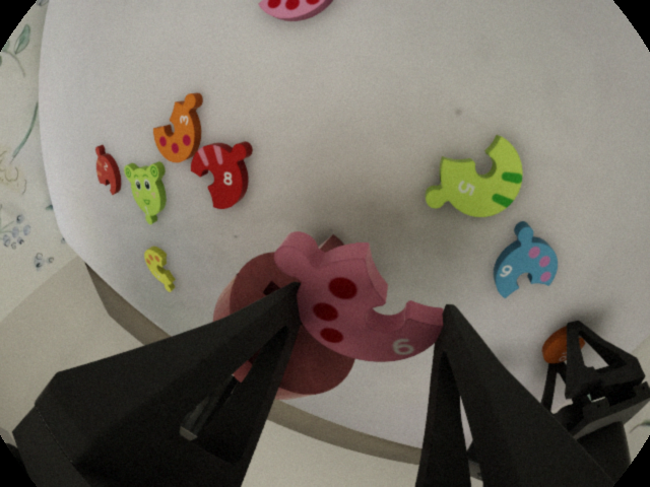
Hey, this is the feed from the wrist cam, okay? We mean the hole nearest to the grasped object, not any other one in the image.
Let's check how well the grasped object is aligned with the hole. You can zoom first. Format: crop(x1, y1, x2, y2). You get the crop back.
crop(210, 190, 480, 460)
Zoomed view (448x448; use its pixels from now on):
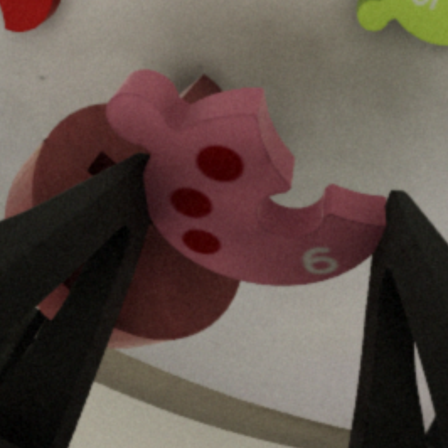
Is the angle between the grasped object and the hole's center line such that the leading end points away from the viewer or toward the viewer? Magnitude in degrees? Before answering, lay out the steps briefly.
Leading end at x=187, y=241
30 mm back along its center line: x=286, y=191
If it were straight, that would be at x=286, y=190
The difference has a component of 0.5 px toward the viewer
At about 2.69 px/mm, that's 0.5 / 2.69 = 0.2 mm
Its tail end leans asin(0.2 / 30) = 0° that way
So: 0°
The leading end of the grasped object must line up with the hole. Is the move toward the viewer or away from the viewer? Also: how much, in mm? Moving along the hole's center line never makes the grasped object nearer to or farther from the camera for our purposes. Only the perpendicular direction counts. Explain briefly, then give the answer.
Leading end at x=187, y=241, hole at x=154, y=211
Gap along the axis ≈ 16.5 mm
Pushed straight in, it lands at x=147, y=260
Its miss has a component of 29.6 px toward the viewer
Scale that way ≈ 2.79 px/mm
Offset = 29.6 / 2.79 = 10.6 mm
So: 10.6 mm away
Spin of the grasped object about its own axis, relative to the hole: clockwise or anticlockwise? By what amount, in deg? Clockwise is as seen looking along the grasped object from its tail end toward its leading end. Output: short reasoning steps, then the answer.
Across its leading end, its midline runs from x=160, y=220 to x=213, y=260
Matched to the hole, that would run from x=161, y=219 to x=213, y=261
So it's rolled about 2° anticlockwise
So: 2° anticlockwise
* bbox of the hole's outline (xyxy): [86, 150, 214, 268]
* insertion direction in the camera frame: [-0.63, 0.54, 0.55]
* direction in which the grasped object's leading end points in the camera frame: [-0.63, 0.53, 0.56]
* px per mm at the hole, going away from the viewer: 2.6
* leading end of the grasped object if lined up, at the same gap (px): x=192, y=188
